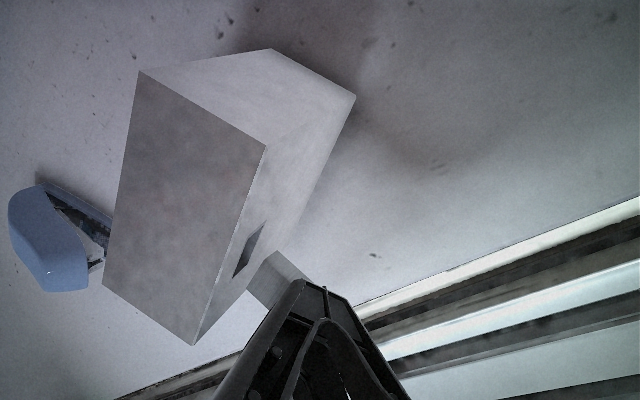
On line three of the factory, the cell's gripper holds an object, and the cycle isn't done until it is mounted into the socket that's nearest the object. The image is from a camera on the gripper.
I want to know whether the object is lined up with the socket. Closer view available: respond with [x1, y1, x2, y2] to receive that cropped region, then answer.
[220, 200, 350, 330]
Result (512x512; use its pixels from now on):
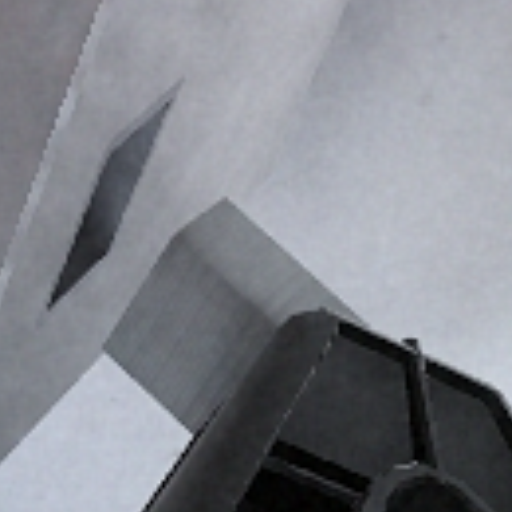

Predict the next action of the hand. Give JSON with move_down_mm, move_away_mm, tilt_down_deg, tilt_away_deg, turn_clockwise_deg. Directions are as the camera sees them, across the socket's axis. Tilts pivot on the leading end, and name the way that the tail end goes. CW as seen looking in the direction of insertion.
{"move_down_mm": -1.9, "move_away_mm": 0.2, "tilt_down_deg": -10, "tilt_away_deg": 1, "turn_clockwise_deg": -1}
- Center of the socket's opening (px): x=108, y=206
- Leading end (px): x=161, y=274
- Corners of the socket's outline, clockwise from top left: x=108, y=154, x=172, y=97, x=108, y=252, x=44, y=314
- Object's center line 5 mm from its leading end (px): x=214, y=324
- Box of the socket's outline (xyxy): [44, 97, 172, 314]
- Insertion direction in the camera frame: [-0.85, -0.51, 0.15]
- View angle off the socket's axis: 77°
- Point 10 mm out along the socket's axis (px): x=229, y=284
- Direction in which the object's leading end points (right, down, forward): [-0.75, -0.64, 0.19]
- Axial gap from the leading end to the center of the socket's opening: 0.006 m
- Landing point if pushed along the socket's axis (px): x=91, y=230
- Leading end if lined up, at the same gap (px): x=177, y=250
